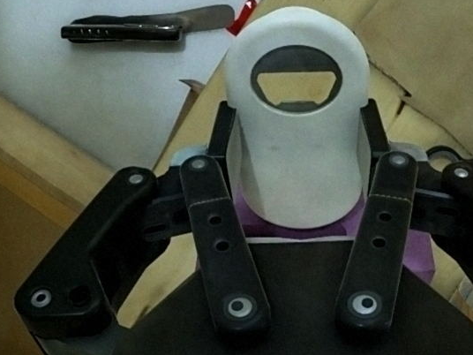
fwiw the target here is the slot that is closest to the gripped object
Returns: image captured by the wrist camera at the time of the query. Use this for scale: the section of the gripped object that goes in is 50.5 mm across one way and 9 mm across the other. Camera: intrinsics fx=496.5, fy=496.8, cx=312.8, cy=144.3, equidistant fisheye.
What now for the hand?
Tilt the gripped object's back end 5° towards the camera, pivoting on its leading end. Shift the gripped object 7.3 mm left and 4.7 mm towards the camera. Then guide it straight in.
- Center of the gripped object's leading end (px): (303, 224)
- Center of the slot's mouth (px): (287, 235)
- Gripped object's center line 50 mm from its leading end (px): (299, 141)
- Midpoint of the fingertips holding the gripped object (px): (297, 117)
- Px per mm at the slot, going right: 2.2
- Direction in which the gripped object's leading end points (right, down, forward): [0.02, 0.74, 0.67]
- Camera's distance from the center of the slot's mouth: 22.3 cm
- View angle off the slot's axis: 33°
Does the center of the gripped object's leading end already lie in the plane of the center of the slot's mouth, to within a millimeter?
Yes
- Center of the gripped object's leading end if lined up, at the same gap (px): (287, 234)
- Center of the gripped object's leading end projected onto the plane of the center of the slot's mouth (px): (303, 225)
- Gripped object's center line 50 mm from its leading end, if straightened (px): (299, 149)
